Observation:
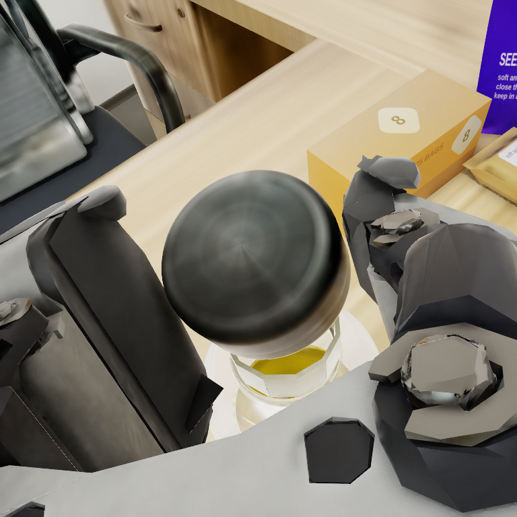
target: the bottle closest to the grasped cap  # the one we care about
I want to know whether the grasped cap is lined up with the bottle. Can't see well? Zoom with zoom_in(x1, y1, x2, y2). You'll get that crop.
zoom_in(140, 200, 400, 460)
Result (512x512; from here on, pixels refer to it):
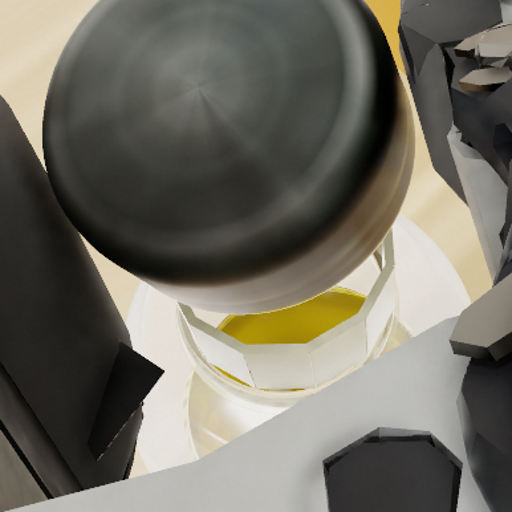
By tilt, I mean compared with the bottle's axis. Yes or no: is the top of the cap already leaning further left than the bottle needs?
yes
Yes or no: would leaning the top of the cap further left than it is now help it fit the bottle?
no
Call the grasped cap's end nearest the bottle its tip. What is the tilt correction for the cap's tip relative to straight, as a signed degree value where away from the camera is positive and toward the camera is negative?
-8°
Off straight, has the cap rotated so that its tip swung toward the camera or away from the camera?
Away from the camera
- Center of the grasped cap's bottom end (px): [250, 151]
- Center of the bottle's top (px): [276, 241]
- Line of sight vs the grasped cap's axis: 27°
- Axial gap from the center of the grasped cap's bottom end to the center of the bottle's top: 26 mm
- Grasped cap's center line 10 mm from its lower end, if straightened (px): [240, 106]
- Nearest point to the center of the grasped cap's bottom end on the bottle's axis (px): [255, 149]
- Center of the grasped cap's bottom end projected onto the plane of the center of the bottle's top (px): [272, 242]
